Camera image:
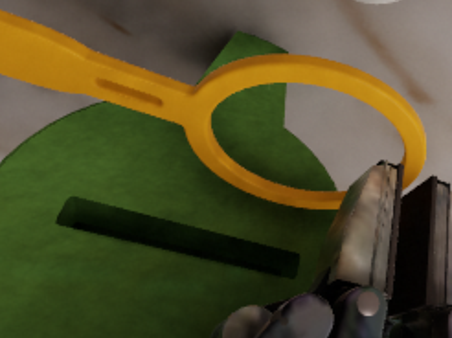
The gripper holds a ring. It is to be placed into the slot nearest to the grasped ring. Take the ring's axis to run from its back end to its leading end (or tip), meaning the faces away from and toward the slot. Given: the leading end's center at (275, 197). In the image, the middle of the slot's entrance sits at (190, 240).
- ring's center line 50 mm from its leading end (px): (337, 105)
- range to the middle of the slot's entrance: 14.4 cm
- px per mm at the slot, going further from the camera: 3.7
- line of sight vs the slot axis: 17°
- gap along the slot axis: 3.0 mm
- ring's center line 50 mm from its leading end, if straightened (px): (333, 120)
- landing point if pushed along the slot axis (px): (273, 200)
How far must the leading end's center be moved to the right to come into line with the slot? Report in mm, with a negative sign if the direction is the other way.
-14.1
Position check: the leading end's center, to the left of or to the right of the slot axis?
right
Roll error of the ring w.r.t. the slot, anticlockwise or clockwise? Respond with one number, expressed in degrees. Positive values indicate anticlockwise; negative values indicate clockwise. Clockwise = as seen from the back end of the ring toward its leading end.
1
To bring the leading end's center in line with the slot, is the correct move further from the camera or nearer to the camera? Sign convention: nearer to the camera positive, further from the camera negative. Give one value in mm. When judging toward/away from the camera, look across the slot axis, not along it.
22.1
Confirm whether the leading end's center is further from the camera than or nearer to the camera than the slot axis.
further
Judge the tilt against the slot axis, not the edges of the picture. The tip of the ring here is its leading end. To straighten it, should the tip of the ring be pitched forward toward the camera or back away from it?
The tip should be pitched back away from the camera.
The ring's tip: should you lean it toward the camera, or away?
away
